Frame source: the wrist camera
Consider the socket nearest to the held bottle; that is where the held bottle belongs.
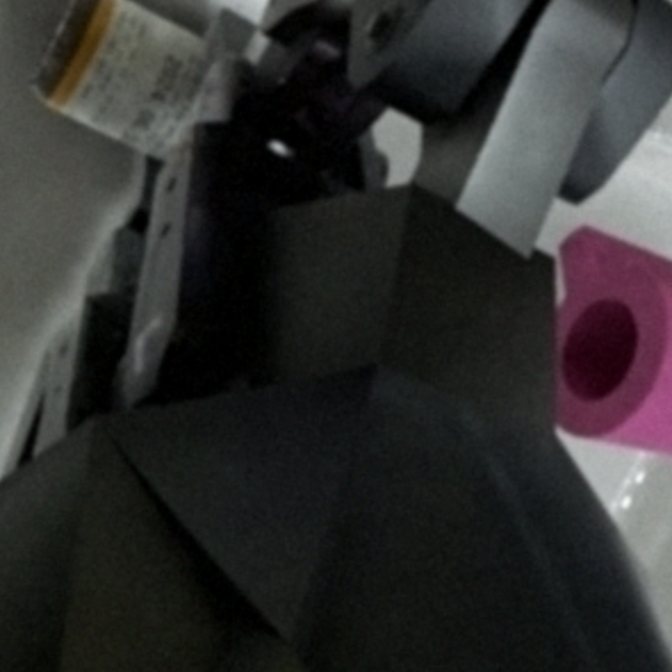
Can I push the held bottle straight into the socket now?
No. Tilt the held bottle's tail end 5° toward the bottom of the picture, pivoting on its leading end. Shift the held bottle 16.3 mm toward the bottom of the picture and 8.7 mm toward the viewer. Then push it straight in.
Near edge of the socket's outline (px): [632, 362]
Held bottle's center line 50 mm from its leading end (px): [148, 83]
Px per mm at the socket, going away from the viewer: 2.8
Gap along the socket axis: 69.4 mm
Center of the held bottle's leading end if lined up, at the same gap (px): [352, 271]
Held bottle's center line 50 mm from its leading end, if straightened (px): [139, 102]
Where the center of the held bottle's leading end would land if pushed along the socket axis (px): [598, 277]
